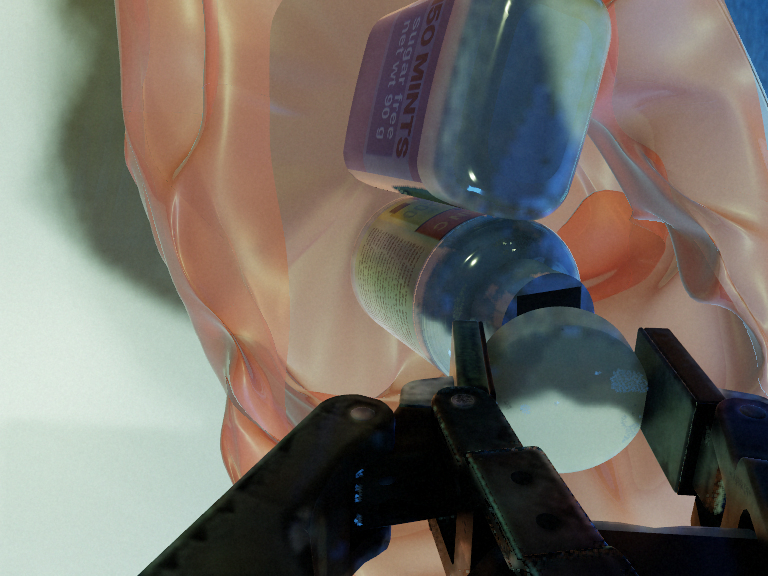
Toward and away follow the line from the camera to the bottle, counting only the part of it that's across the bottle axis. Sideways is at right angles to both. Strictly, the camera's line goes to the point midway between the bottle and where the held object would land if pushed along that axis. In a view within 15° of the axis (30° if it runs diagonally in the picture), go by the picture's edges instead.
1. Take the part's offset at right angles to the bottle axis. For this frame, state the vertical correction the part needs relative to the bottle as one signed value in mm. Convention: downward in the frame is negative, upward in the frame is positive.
+12 mm
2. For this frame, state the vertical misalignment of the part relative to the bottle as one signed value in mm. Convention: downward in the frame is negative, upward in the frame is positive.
-12 mm
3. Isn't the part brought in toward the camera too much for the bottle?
Yes
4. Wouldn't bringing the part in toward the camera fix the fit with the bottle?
No
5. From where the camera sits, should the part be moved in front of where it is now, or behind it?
behind
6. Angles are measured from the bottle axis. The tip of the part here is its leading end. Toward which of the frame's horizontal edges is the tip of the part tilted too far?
Toward the top edge
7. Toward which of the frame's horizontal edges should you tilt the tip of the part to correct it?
Toward the bottom edge
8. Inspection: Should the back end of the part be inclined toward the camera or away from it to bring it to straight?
The back end should be inclined 19° away from the camera.
